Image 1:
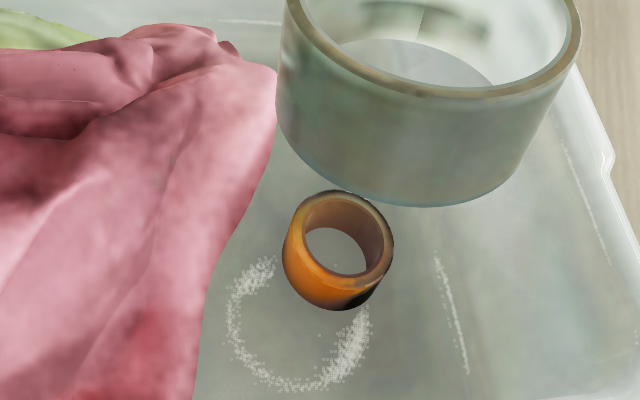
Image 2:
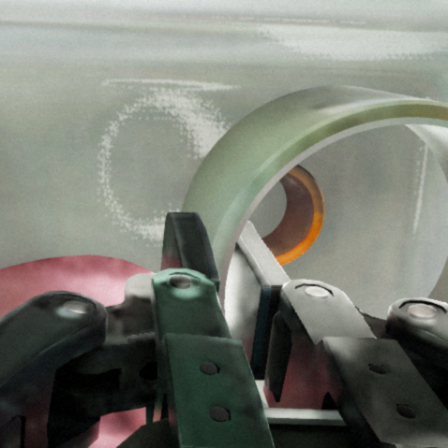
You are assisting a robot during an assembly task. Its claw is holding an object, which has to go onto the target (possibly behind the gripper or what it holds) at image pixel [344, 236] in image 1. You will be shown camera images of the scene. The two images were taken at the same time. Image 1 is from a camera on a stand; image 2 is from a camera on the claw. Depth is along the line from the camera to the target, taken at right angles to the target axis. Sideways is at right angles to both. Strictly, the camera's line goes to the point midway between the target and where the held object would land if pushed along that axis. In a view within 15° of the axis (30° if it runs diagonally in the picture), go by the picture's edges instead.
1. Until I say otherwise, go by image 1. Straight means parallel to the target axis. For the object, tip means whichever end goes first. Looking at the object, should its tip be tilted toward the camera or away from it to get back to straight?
away

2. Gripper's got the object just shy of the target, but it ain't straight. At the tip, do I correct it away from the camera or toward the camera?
Away

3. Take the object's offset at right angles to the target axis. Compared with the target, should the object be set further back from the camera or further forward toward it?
Further forward

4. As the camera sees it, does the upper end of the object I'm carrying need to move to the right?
Yes
